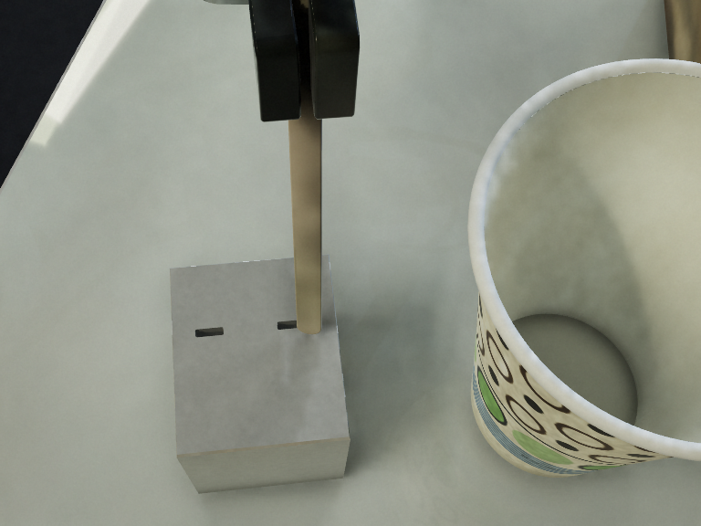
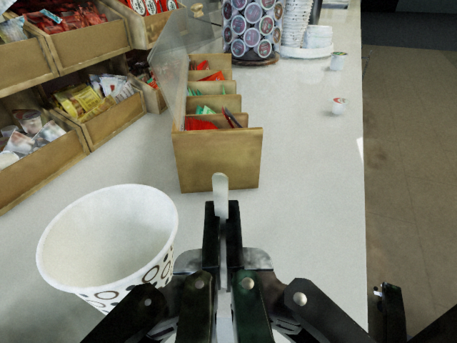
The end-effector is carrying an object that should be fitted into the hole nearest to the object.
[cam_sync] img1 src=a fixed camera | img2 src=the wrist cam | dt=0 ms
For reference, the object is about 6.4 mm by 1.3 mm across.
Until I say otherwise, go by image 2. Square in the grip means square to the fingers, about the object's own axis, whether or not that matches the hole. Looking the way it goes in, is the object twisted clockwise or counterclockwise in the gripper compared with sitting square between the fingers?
It's twisted clockwise in the gripper.
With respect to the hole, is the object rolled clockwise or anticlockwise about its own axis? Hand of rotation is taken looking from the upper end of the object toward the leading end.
clockwise
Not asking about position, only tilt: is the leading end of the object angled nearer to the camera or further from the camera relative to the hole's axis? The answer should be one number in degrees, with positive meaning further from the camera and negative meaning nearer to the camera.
11
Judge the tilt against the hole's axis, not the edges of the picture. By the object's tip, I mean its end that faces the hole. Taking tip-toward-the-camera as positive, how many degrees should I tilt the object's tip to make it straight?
11 degrees
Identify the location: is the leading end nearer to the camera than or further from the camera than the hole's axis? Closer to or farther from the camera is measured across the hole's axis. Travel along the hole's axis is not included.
further
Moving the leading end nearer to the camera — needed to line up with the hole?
yes
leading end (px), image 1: (309, 332)
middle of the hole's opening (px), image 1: (291, 324)
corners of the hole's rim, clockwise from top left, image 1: (276, 321), (304, 319), (305, 327), (277, 329)
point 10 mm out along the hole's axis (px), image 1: (290, 310)
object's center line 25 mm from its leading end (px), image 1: (308, 278)
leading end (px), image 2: (224, 287)
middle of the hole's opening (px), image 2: (230, 291)
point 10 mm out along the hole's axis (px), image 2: (230, 284)
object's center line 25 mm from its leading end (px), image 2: (224, 276)
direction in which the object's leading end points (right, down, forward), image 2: [0.00, 0.65, 0.76]
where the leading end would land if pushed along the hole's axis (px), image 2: (224, 287)
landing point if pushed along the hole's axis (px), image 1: (309, 333)
